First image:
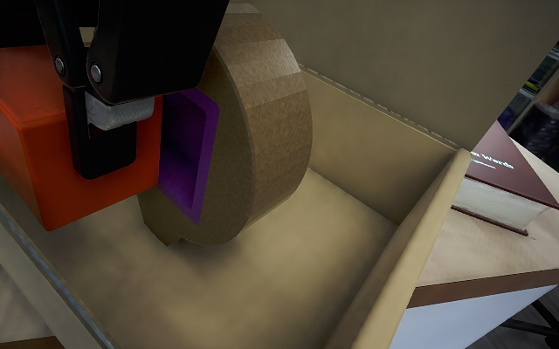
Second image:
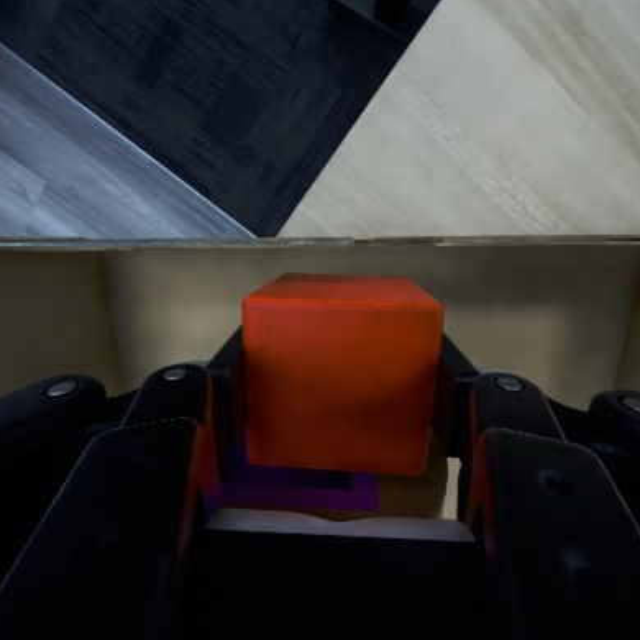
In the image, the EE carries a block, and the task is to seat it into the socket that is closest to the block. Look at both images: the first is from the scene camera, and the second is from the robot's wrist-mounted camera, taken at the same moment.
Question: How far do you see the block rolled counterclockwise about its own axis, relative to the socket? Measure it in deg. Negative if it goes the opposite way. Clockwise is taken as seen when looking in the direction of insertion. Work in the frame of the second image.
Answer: -1
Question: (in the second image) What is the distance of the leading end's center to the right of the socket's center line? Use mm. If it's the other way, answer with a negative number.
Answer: 22.0
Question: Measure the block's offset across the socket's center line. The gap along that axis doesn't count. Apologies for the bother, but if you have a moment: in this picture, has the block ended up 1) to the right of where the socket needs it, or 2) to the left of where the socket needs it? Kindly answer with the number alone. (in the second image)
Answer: 1
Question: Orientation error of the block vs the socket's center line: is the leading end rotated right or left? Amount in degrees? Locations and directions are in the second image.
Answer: 0 deg
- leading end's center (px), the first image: (129, 116)
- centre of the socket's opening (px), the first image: (159, 134)
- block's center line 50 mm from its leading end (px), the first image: (4, 149)
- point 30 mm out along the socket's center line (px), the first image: (92, 156)
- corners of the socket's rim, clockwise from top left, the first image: (123, 49), (206, 112), (191, 211), (126, 150)
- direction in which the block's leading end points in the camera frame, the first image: [0.61, -0.37, 0.70]
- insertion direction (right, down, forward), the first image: [0.61, -0.37, 0.71]
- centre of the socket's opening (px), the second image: (277, 424)
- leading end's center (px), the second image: (337, 420)
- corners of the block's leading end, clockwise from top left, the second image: (283, 383), (397, 389), (425, 479), (245, 466)
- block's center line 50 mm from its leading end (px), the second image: (343, 285)
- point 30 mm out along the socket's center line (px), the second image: (276, 346)
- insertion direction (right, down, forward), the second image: [-0.03, 0.97, 0.25]
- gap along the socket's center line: 1.3 mm
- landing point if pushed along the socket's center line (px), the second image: (337, 423)
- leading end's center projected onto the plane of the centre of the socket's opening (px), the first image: (131, 115)
